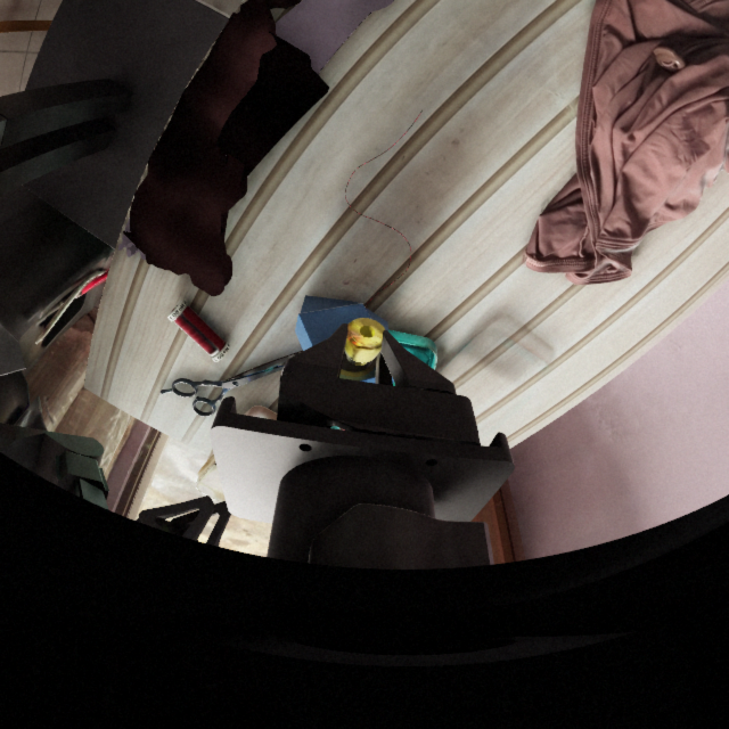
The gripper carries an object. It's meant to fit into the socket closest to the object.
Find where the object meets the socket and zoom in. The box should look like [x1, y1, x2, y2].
[300, 280, 420, 400]
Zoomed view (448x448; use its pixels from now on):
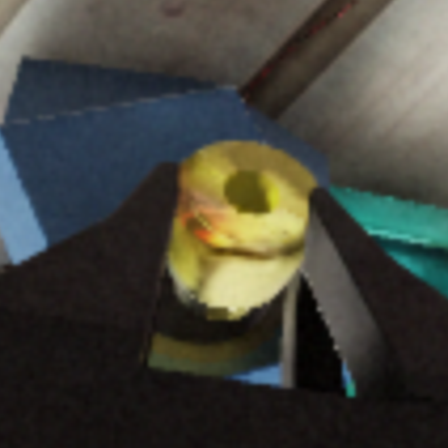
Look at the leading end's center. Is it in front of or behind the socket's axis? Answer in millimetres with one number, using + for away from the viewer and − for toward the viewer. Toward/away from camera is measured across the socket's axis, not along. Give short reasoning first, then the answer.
Leading end at [216, 286], socket at [191, 273]
Gap along the axis ≈ 3.9 mm
Pushed straight in, it lands at [210, 300]
Its miss has a component of 17.5 px toward the viewer
Scale that way ≈ 4.96 px/mm
Offset = 17.5 / 4.96 = 3.5 mm
=> -3.5
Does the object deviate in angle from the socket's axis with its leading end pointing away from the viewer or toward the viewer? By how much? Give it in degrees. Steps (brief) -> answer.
Leading end at [216, 286]
20 mm back along its center line: [247, 205]
If it were straight, that would be at [251, 207]
The difference has a component of 0.7 px away from the viewer
At about 5.13 px/mm, that's 0.7 / 5.13 = 0.1 mm
Its tail end leans asin(0.1 / 20) = 0° that way
=> 0°
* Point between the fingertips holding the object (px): [235, 210]
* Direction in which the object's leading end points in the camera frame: [-0.24, 0.57, 0.79]
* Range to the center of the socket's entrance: 22.1 cm
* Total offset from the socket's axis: 5.6 mm
